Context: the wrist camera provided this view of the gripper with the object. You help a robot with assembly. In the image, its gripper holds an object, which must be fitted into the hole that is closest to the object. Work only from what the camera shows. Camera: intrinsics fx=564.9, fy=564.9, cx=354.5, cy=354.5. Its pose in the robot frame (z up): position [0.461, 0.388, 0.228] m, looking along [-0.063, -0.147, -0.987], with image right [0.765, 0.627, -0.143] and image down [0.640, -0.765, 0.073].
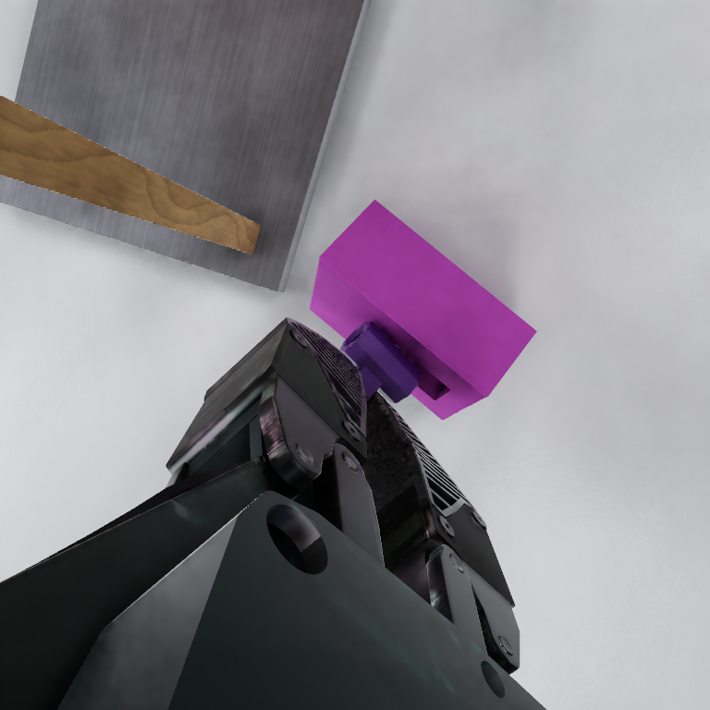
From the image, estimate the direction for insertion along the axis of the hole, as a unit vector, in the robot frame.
[0.00, 0.90, -0.44]
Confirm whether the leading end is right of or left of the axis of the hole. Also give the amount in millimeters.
Left, 7.7 mm
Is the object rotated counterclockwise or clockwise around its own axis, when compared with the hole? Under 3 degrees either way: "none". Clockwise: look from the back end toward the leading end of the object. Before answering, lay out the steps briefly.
Across its leading end, its midline runs from (368, 320) to (419, 373)
Matched to the hole, that would run from (366, 322) to (422, 372)
So it's rolled about 18° clockwise
Final answer: Clockwise
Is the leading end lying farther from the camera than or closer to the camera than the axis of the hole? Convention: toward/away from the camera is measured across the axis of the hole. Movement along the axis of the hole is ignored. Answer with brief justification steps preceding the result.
Leading end at (394, 347), hole at (408, 367)
Gap along the axis ≈ 0.8 mm
Pushed straight in, it lands at (395, 345)
Its miss has a component of 8.4 px closer to the camera
Scale that way ≈ 1.08 px/mm
Offset = 8.4 / 1.08 = 7.8 mm
Final answer: Closer
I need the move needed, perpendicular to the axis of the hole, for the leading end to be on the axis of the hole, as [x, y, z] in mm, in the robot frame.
[7.7, -3.4, -7.0]
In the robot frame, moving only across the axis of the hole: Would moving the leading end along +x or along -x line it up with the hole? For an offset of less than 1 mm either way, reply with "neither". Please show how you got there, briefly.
Move right ≈ 7.7 mm, along [1.00, 0.00, 0.00]
Move farther from the camera ≈ 7.8 mm, along [0.00, -0.44, -0.90]
x: 7.7 × 1.0 + 7.8 × 0.0 = 7.7 mm
Final answer: +x
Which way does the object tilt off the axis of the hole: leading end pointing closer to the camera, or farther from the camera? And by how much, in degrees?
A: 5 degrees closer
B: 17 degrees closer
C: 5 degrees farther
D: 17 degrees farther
A
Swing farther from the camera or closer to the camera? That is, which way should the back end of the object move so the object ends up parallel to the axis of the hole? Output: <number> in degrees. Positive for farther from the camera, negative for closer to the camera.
-5
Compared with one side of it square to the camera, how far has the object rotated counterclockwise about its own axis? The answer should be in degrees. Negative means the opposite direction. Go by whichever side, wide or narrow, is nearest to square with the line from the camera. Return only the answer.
-16
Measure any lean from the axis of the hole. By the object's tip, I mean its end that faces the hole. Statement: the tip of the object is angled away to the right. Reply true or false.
true
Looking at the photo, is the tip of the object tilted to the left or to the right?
To the right.
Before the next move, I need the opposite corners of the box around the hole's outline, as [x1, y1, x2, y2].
[370, 331, 451, 400]
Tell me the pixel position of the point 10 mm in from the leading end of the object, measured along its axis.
(373, 370)
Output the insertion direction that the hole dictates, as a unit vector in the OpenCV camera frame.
[0.63, -0.72, 0.30]
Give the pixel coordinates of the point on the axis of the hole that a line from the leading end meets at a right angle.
(407, 369)
